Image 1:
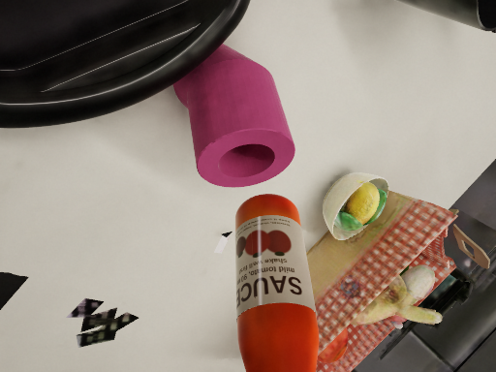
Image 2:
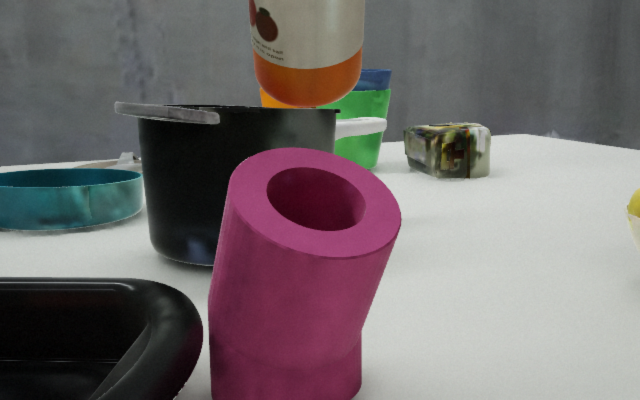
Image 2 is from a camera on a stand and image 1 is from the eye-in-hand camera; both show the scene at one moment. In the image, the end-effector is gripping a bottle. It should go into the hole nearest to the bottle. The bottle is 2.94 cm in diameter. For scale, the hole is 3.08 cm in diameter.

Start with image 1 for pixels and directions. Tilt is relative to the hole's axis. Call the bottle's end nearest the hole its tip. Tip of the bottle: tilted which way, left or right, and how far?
7° to the right
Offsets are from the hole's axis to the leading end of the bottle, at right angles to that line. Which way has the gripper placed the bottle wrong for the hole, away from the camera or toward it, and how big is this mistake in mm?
Toward the camera, 10 mm.
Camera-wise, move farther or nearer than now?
Farther
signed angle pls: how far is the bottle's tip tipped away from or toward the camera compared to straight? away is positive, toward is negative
+13°
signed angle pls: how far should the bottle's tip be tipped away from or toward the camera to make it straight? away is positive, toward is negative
-13°
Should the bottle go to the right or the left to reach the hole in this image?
The left
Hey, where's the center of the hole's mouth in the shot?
(246, 161)
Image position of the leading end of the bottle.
(266, 208)
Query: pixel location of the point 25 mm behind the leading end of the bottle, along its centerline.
(270, 256)
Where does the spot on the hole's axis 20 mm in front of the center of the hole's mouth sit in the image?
(254, 194)
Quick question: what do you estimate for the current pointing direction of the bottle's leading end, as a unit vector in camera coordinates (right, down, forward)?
[-0.04, -0.74, 0.67]
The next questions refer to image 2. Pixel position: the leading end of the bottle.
(308, 85)
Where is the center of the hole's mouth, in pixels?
(316, 197)
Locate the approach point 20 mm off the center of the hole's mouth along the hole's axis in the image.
(332, 142)
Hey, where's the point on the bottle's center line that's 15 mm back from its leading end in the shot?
(307, 37)
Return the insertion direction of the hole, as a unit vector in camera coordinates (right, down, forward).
[-0.22, 0.78, 0.59]
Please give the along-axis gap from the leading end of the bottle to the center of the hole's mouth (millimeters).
34
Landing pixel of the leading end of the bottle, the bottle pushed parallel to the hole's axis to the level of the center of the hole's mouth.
(284, 183)
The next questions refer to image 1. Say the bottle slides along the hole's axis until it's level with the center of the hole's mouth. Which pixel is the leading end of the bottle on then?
(251, 149)
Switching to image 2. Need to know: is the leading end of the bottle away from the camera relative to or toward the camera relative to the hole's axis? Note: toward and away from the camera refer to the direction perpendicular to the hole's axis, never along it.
Away
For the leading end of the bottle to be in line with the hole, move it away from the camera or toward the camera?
Toward
